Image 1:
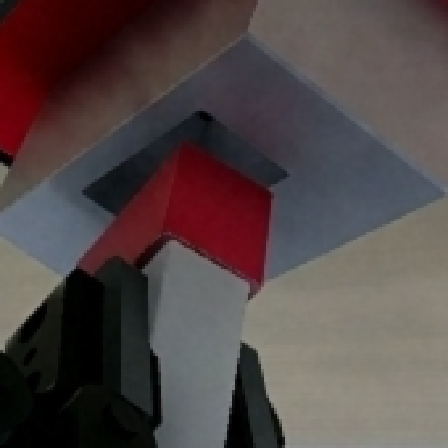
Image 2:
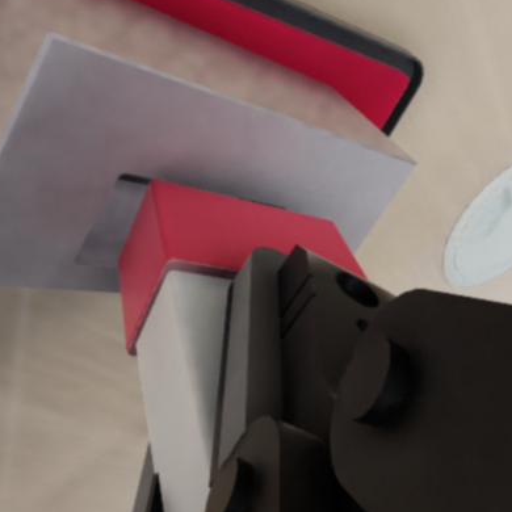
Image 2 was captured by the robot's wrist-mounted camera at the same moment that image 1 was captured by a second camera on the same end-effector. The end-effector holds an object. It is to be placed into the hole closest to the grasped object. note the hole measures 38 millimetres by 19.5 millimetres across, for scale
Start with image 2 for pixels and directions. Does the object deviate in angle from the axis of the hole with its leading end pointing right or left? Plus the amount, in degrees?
Right, 9°
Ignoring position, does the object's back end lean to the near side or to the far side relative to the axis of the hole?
Near side
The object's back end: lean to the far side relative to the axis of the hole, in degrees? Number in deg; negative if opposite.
-11
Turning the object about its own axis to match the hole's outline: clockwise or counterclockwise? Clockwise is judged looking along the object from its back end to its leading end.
Clockwise
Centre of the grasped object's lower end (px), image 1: [171, 230]
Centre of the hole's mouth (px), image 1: [180, 183]
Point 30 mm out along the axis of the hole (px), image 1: [126, 328]
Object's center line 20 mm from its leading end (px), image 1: [153, 313]
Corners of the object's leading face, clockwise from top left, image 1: [184, 139], [275, 193], [160, 310], [75, 263]
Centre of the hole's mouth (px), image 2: [190, 233]
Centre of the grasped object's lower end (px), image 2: [231, 241]
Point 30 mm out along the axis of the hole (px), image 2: [262, 353]
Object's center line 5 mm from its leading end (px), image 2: [236, 257]
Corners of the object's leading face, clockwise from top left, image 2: [151, 177], [335, 221], [295, 293], [116, 263]
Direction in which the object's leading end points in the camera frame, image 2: [-0.32, -0.50, 0.81]
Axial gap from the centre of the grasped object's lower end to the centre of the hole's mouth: 5.9 mm
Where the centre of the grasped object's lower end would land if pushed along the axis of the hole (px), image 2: [218, 222]
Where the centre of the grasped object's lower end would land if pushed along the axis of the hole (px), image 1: [181, 204]
